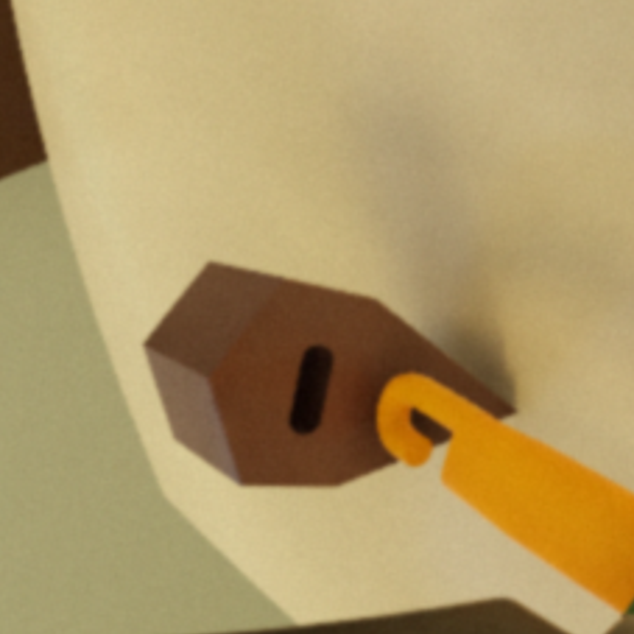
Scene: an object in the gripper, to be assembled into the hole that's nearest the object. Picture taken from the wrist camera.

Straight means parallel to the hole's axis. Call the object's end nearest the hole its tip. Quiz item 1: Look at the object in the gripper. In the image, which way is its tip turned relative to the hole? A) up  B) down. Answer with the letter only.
A
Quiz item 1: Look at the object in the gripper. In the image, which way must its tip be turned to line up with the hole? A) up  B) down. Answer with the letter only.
B
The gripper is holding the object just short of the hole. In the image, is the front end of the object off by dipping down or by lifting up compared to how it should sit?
up
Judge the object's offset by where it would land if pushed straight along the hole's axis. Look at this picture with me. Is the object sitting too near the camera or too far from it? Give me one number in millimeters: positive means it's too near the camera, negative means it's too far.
-16.2 mm
